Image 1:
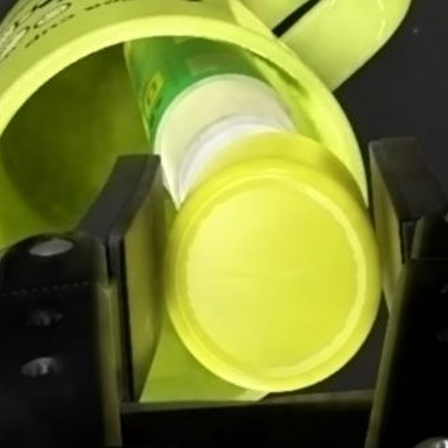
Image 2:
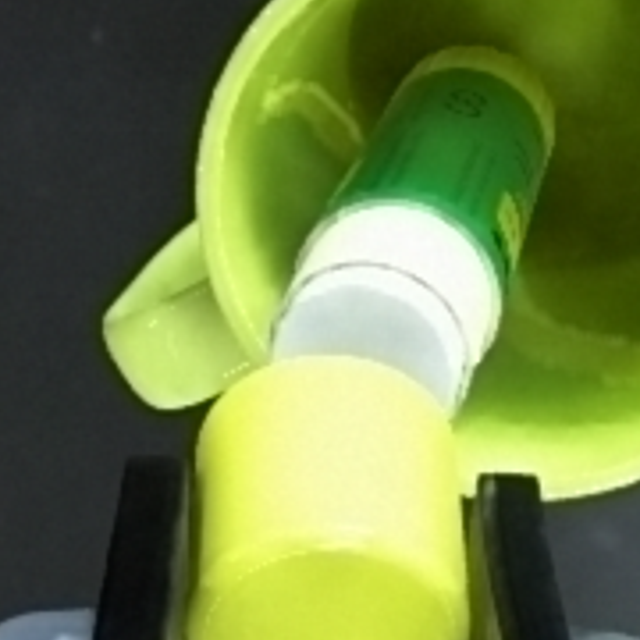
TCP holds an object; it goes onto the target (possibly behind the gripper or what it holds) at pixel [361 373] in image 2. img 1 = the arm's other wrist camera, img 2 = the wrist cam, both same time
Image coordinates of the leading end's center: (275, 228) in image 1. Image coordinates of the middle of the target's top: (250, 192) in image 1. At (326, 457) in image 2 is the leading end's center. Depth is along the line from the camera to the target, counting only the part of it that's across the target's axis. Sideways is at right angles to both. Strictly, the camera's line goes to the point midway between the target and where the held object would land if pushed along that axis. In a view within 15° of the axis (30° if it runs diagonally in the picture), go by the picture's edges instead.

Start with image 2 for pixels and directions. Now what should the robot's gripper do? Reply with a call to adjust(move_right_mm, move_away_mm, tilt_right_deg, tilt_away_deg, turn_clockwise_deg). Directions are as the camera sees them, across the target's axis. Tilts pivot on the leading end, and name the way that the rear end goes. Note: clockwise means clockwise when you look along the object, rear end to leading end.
adjust(-0.3, -1.8, -16, -8, 0)
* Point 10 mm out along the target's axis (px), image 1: (261, 214)
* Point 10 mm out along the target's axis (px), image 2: (346, 406)
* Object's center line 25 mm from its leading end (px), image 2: (327, 610)
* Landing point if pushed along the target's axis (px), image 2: (358, 385)
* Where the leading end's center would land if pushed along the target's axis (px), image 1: (250, 182)
